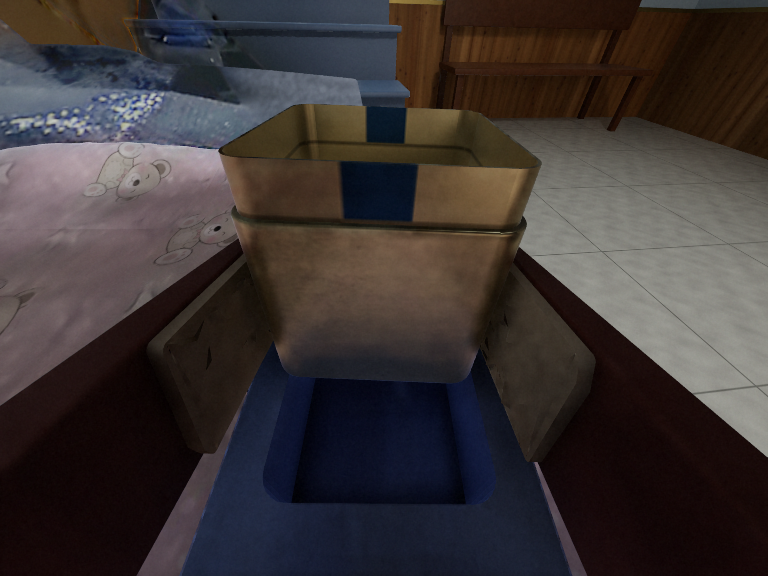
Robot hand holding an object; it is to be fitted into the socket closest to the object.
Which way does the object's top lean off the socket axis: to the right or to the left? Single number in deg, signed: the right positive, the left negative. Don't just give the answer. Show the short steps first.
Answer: Bottom at (379, 311)
30 mm back along its center line: (381, 219)
If it were straight, that would be at (380, 222)
The difference has a component of 1.4 px to the right
At about 4.35 px/mm, that's 1.4 / 4.35 = 0.3 mm
Its top leans asin(0.3 / 30) = 1° that way, so its bottom points to the left
So: 1
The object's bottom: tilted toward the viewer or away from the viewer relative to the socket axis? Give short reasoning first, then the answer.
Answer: If it were straight, the object would be seen about 42° from end-on
It's seen about 45° from end-on
Its top leans 45 - 42 = 3° away from the viewer, so its bottom points toward the viewer
So: Toward
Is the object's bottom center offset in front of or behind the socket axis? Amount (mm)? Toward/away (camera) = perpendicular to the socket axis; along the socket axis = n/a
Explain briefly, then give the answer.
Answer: Bottom at (379, 311), socket at (380, 388)
Gap along the axis ≈ 5.4 mm
Pushed straight in, it lands at (378, 323)
Its miss has a component of 64.3 px away from the viewer
Scale that way ≈ 2.97 px/mm
Offset = 64.3 / 2.97 = 21.6 mm
So: Behind, 21.6 mm
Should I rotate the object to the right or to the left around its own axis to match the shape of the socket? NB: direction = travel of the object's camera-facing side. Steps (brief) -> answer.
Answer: Across its bottom, its midline runs from (300, 308) to (457, 314)
Matched to the socket, that would run from (300, 309) to (457, 313)
So it's rolled about 2° to the left
So: Right
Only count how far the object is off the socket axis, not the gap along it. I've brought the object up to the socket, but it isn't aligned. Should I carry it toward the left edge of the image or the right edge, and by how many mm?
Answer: The right edge, 0.8 mm
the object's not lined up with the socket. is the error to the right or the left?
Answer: to the left
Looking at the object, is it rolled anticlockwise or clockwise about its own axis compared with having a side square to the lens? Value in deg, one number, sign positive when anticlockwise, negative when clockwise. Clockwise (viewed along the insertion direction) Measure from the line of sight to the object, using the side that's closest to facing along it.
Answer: -1
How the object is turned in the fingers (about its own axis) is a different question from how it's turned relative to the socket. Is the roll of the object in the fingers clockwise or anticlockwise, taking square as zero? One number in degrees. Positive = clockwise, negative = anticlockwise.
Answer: 1
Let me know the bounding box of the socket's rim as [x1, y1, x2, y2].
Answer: [254, 316, 503, 504]
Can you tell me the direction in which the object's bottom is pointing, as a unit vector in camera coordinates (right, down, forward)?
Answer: [-0.03, 0.76, 0.65]
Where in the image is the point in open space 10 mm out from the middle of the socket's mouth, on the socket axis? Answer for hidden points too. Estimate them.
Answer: (381, 367)
